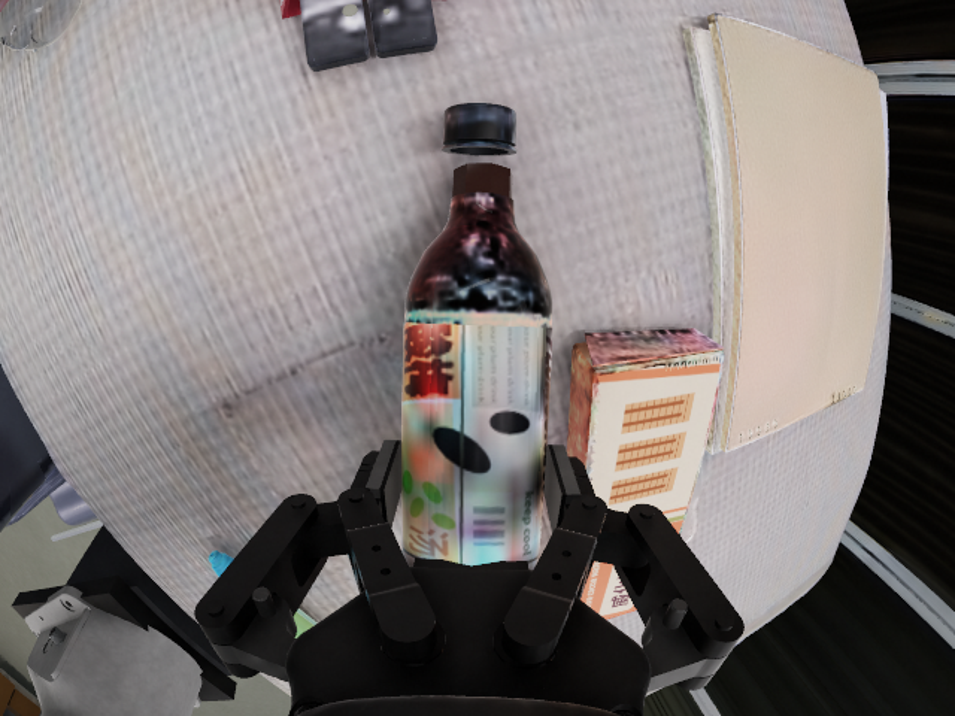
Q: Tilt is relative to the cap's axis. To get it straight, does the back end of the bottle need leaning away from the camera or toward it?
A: Away from the camera

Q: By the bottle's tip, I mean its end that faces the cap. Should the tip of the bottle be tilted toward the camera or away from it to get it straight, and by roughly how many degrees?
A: Toward the camera, 14°

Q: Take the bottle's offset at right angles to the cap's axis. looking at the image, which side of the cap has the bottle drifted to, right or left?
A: right

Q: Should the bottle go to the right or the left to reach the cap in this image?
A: The left

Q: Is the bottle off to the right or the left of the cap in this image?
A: The right
